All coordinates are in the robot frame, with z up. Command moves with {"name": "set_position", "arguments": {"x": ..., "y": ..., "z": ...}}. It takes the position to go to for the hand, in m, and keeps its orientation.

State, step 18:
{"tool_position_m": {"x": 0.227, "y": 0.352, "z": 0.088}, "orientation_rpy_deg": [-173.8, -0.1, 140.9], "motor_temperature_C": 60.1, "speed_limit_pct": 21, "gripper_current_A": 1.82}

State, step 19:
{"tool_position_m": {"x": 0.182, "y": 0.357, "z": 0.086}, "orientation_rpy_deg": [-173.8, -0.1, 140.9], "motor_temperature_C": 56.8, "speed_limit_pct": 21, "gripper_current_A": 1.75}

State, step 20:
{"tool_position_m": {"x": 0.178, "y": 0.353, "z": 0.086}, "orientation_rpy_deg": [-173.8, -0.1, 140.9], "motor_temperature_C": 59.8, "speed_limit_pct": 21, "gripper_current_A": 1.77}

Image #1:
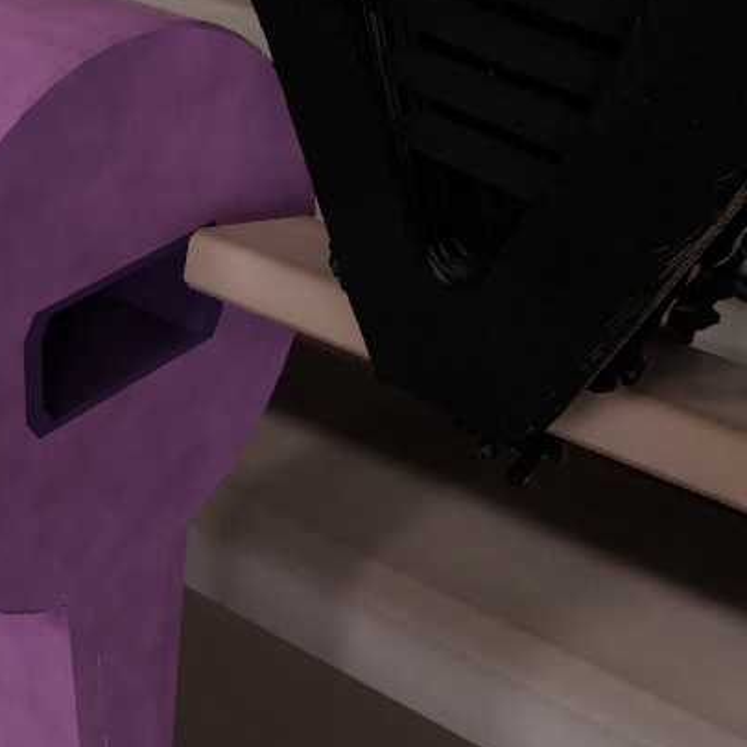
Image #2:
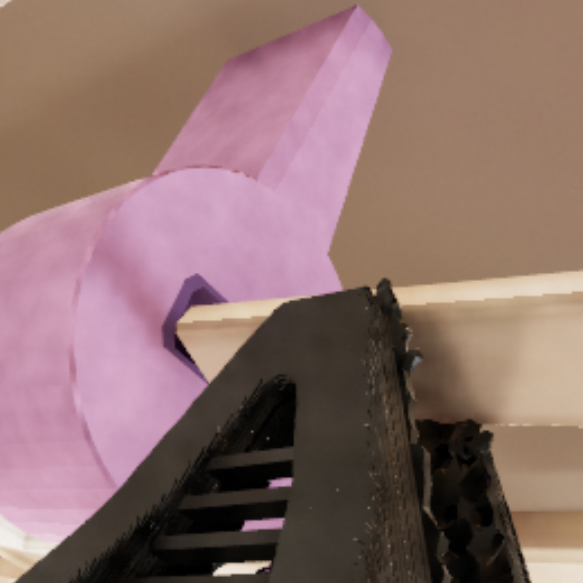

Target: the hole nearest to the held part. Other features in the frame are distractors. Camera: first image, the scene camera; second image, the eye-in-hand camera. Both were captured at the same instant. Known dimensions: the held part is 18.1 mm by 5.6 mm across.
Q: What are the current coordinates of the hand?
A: {"x": 0.178, "y": 0.353, "z": 0.086}
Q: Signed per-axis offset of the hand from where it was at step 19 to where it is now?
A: {"x": -0.004, "y": -0.004, "z": 0.000}
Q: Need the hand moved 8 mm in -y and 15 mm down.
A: {"name": "set_position", "arguments": {"x": 0.178, "y": 0.345, "z": 0.071}}
